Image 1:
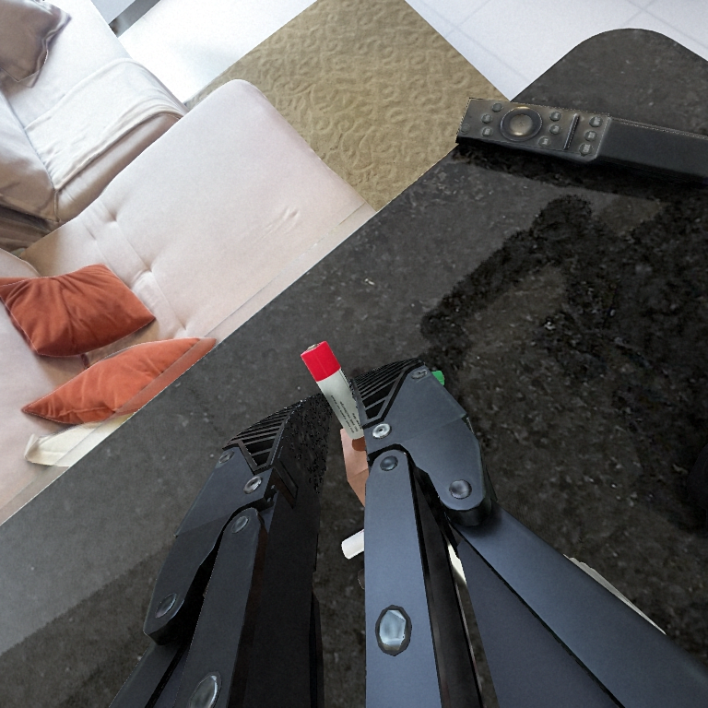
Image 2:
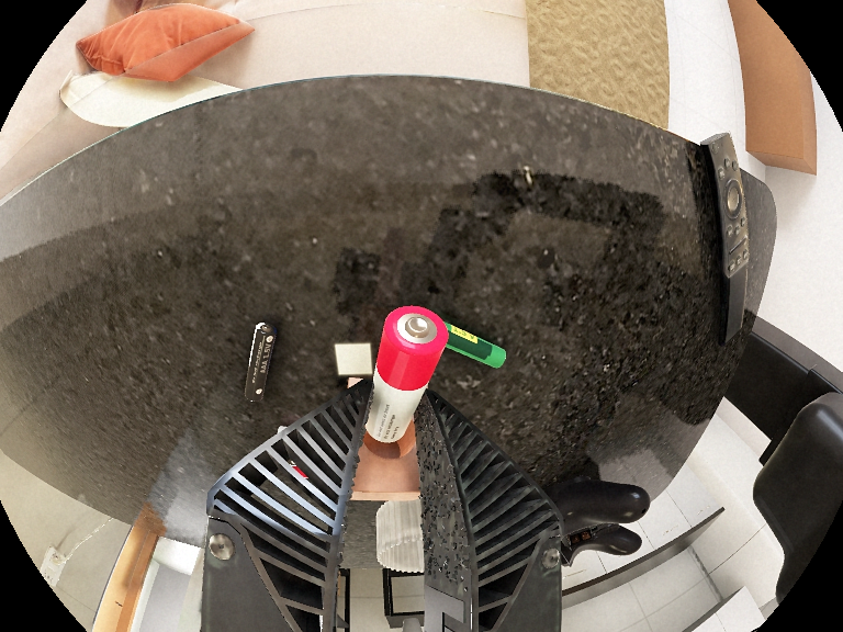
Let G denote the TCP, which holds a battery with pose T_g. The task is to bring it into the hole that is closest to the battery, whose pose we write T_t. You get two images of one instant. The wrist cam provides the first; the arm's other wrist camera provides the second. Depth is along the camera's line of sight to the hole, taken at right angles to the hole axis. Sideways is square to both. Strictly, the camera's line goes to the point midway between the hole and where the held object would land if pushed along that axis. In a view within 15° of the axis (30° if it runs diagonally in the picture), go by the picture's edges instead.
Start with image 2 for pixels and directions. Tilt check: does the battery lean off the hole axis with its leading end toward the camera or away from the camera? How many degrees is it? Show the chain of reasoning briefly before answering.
If it were straight, the battery would be seen about 21° from end-on
It's seen about 26° from end-on
Its back end leans 26 - 21 = 5° away from the camera, so its leading end points toward the camera
Answer: toward, 5°

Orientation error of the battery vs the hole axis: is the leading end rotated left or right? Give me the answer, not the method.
right

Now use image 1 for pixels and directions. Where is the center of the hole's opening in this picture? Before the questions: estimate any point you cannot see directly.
[368, 436]

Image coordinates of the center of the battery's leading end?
[361, 430]

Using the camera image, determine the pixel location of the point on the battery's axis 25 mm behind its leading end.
[337, 389]

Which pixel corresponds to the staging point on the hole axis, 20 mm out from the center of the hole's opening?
[351, 405]

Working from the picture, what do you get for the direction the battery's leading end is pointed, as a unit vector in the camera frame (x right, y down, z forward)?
[0.48, 0.86, 0.18]

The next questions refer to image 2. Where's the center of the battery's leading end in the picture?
[385, 423]

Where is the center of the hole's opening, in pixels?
[389, 432]

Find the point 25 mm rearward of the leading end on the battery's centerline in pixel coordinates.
[398, 386]

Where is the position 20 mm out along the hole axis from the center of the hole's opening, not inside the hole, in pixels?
[400, 412]

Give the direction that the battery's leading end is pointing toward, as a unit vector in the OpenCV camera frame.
[-0.22, 0.69, 0.69]

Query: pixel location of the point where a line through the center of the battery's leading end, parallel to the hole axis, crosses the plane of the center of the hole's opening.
[384, 427]

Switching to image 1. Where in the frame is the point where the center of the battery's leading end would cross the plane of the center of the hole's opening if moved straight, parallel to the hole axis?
[365, 436]

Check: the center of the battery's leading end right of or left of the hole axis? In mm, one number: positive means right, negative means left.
-1.6

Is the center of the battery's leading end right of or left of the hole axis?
left
